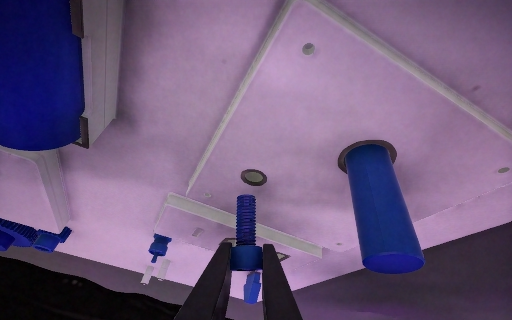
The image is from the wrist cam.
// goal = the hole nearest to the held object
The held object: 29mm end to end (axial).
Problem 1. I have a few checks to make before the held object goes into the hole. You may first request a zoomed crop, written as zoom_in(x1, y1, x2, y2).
zoom_in(140, 130, 310, 300)
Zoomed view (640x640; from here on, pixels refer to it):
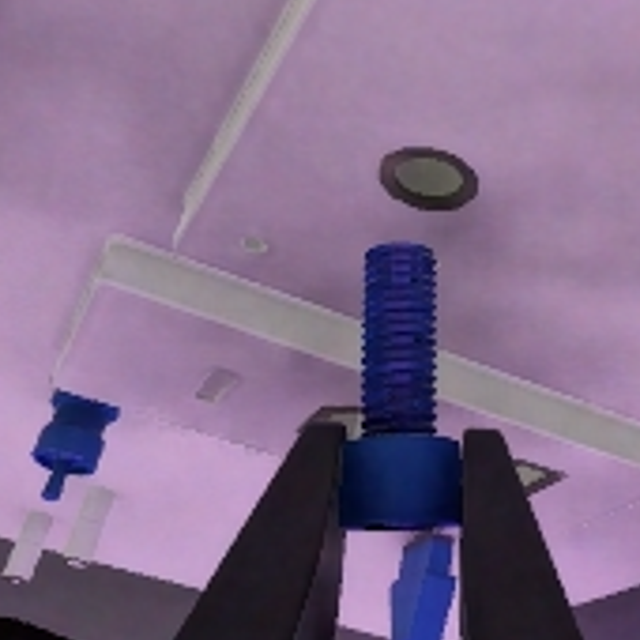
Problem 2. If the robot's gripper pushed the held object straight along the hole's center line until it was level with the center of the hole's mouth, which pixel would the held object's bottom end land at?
(415, 166)
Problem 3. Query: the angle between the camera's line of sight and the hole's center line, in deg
52.5
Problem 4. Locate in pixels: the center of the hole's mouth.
(428, 180)
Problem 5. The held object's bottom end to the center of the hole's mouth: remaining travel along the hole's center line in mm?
13.0 mm
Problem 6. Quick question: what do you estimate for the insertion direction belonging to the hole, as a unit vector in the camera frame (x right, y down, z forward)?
[0.12, -0.74, 0.67]
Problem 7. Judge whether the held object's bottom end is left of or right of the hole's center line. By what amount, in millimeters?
1.8 mm left
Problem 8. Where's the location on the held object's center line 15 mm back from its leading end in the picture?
(401, 389)
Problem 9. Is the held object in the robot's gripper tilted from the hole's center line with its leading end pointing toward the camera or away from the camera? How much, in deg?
13.9 degrees toward
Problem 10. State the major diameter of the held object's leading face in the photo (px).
72
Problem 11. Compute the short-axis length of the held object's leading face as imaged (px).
23
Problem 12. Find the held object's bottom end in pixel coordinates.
(400, 254)
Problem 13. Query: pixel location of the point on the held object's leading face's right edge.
(436, 254)
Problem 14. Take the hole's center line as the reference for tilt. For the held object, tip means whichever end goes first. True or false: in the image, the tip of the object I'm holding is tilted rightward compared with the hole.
False
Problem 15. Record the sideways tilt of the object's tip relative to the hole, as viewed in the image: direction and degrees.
Left, 10.1°
